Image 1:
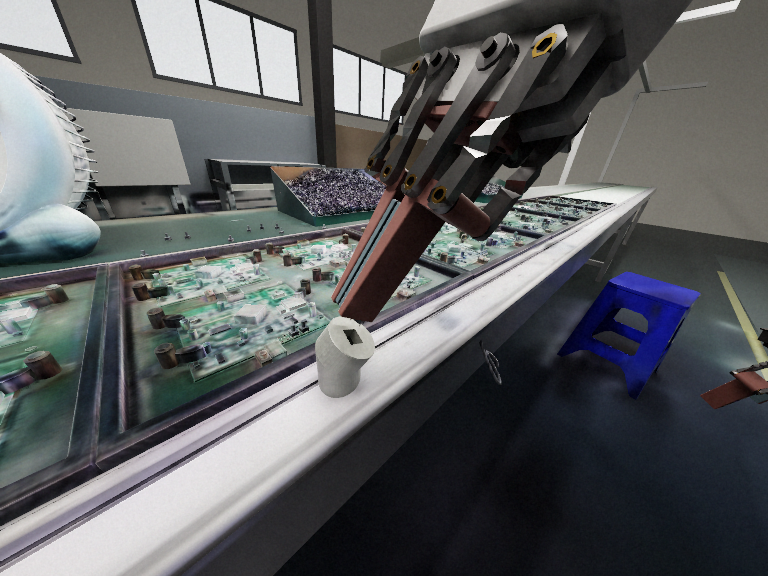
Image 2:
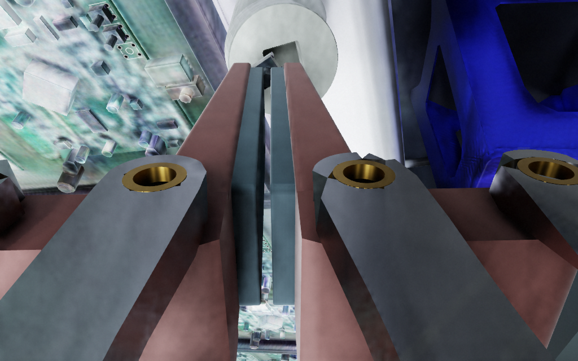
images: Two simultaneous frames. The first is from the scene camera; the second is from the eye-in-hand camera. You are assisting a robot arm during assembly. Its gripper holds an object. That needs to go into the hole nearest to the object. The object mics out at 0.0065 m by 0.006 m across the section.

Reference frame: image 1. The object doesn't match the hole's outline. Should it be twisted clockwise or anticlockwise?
clockwise
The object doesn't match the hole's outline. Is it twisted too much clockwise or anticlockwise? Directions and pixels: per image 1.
anticlockwise
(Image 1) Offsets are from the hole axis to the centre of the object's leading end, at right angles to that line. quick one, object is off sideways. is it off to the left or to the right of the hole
to the left
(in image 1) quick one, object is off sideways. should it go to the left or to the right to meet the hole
to the right
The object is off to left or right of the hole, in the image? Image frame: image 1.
Left
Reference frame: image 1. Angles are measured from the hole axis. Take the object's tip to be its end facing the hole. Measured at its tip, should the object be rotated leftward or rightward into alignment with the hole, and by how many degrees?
Leftward, 9°
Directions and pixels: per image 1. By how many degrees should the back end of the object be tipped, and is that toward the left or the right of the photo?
9°, toward the right.
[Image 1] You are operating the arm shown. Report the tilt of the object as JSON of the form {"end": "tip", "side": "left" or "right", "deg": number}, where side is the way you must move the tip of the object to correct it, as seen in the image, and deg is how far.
{"end": "tip", "side": "left", "deg": 9}
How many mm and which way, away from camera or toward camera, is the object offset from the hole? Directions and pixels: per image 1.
4.3 mm away from the camera.
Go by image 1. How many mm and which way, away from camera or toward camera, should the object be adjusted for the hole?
4.3 mm toward the camera.
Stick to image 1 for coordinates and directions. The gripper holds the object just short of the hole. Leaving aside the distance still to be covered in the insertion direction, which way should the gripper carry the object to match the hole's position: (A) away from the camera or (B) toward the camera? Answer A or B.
B
